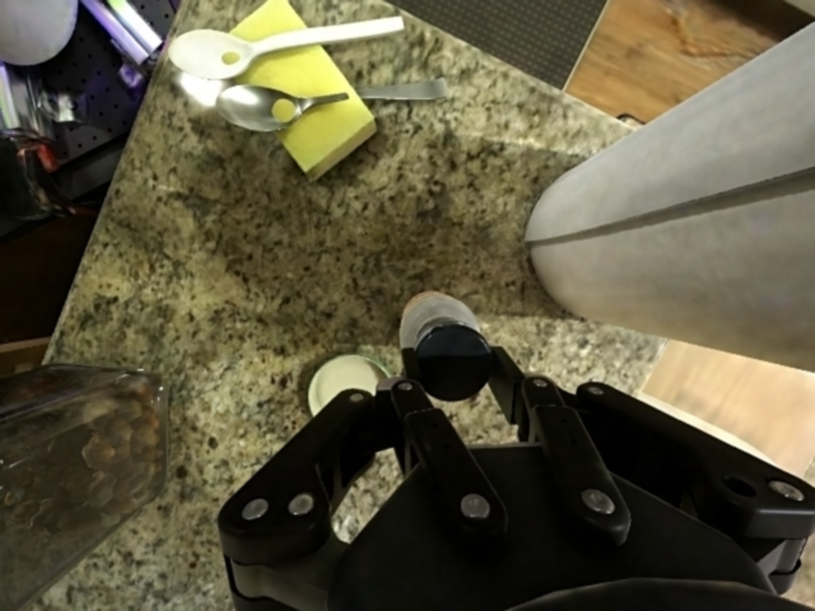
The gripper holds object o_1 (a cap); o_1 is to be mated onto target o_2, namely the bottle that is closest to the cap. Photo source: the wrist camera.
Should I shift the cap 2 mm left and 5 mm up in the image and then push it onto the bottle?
No. Tilt the cap's rear end 2° left and 5° up in the image, pivoting on its leading end. Then make that move, and guide it straight on.
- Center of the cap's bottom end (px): [449, 355]
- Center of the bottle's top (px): [444, 344]
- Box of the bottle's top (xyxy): [415, 316, 472, 372]
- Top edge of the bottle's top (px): [444, 315]
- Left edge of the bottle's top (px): [415, 344]
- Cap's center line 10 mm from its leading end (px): [452, 362]
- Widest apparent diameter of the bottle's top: 58 px
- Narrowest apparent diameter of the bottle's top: 56 px
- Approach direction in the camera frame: [0.01, -0.09, 1.00]
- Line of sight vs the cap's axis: 21°
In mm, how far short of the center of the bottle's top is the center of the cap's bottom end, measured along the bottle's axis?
Hard to tell when looking along the axis: roughly 0 to 16 mm. A look from the side would help.
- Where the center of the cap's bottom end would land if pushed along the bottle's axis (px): [447, 353]
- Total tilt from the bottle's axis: 6°
